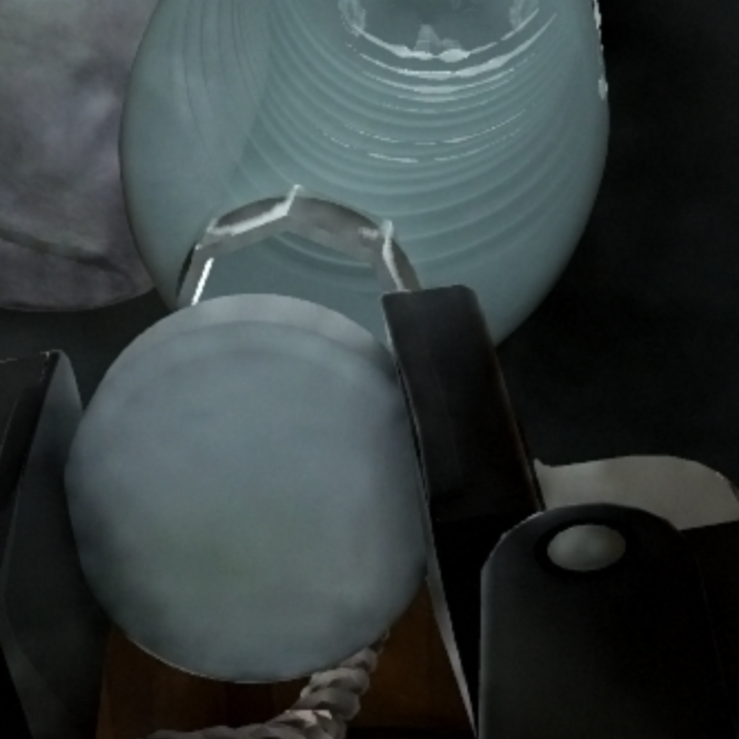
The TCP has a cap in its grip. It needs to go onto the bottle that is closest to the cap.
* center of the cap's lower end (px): (257, 464)
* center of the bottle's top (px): (292, 337)
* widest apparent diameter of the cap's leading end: 353 px
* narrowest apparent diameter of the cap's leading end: 334 px
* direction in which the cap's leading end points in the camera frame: [0.00, -0.24, 0.97]
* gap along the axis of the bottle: 21.2 mm
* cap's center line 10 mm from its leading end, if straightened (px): (236, 530)

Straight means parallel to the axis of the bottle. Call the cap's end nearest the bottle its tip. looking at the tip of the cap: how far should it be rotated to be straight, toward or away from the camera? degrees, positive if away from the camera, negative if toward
-14°

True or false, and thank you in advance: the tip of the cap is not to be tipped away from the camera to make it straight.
True

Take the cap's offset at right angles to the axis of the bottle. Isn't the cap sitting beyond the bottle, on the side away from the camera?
Yes

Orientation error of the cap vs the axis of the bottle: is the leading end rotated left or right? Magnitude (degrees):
left, 3°
